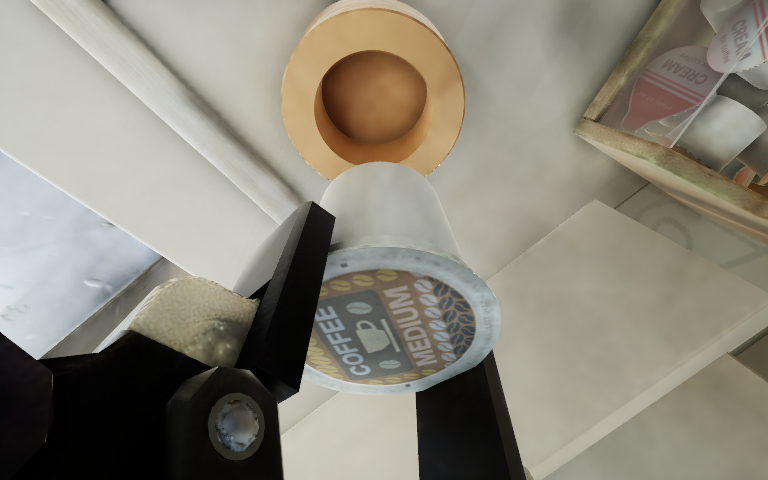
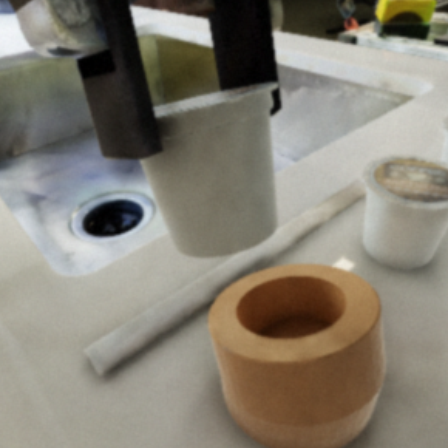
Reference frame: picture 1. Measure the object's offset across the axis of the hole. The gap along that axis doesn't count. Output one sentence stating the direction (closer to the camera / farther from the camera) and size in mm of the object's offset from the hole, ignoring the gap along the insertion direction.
The object is 18 mm farther from the camera.
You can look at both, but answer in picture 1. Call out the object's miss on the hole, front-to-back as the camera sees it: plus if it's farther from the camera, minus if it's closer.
+18 mm
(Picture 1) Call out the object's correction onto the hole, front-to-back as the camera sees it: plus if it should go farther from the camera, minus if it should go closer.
-18 mm
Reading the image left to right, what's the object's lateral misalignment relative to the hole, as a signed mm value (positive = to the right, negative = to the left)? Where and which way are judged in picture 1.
+3 mm
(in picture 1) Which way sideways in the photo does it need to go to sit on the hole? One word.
left
